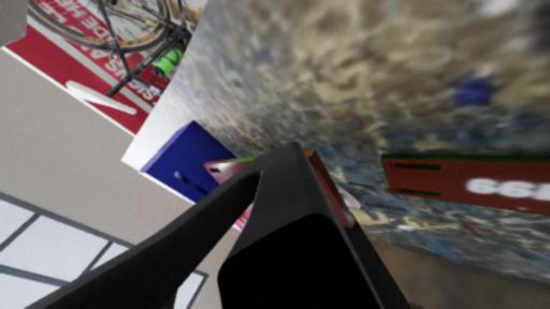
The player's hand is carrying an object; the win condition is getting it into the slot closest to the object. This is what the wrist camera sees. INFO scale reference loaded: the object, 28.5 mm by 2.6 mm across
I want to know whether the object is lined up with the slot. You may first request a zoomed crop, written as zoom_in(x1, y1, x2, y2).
zoom_in(170, 50, 420, 300)
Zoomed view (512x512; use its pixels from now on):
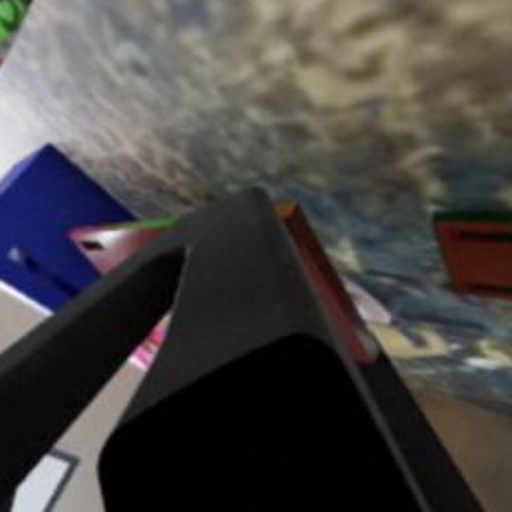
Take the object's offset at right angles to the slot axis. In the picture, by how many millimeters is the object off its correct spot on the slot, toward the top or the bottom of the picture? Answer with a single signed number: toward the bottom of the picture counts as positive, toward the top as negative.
-5.0 mm
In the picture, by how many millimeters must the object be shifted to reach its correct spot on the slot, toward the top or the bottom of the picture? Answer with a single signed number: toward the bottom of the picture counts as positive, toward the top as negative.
+5.0 mm
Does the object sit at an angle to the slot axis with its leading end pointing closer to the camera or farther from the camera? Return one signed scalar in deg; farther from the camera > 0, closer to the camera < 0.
1
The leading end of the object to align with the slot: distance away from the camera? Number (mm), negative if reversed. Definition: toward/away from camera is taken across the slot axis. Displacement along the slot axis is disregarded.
-4.9
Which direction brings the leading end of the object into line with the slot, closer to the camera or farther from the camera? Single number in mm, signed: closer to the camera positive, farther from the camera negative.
4.9
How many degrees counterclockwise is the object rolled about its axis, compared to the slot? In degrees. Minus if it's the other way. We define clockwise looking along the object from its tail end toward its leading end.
-13
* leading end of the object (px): [102, 267]
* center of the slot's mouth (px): [46, 275]
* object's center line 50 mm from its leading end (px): [204, 278]
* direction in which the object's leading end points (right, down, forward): [-0.63, 0.07, 0.77]
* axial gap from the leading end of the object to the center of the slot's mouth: 33.4 mm
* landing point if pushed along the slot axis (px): [63, 263]
